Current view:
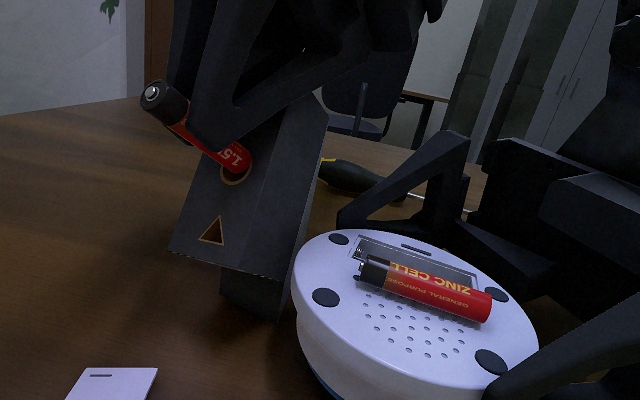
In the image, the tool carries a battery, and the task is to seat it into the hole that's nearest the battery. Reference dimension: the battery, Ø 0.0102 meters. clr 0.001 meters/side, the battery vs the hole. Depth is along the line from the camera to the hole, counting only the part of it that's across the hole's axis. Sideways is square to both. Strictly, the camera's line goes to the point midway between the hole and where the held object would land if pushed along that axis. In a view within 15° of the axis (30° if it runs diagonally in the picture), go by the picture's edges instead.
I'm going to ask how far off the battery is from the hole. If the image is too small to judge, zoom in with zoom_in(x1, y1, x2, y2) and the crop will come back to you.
zoom_in(180, 110, 280, 210)
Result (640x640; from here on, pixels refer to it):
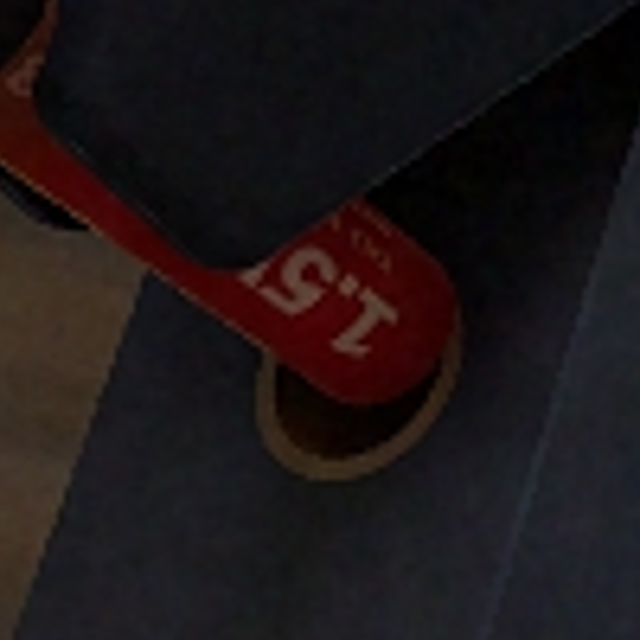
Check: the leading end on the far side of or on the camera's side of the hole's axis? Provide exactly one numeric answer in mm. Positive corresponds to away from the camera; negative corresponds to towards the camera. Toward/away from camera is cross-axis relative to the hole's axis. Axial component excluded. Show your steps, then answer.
Leading end at [386, 331], hole at [357, 366]
Gap along the axis ≈ 0.4 mm
Pushed straight in, it lands at [390, 333]
Its miss has a component of 7.0 px towards the camera
Scale that way ≈ 12.4 px/mm
Offset = 7.0 / 12.4 = 0.6 mm
Final answer: -0.6
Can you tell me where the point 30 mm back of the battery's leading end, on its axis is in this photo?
[36, 60]
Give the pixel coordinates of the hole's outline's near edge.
[419, 411]
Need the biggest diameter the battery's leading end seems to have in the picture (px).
171 px
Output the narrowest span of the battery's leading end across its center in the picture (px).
126 px
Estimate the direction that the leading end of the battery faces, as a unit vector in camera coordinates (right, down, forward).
[0.37, 0.34, 0.86]
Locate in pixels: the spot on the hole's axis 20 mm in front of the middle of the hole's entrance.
[134, 207]
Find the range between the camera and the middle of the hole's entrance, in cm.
14.1 cm
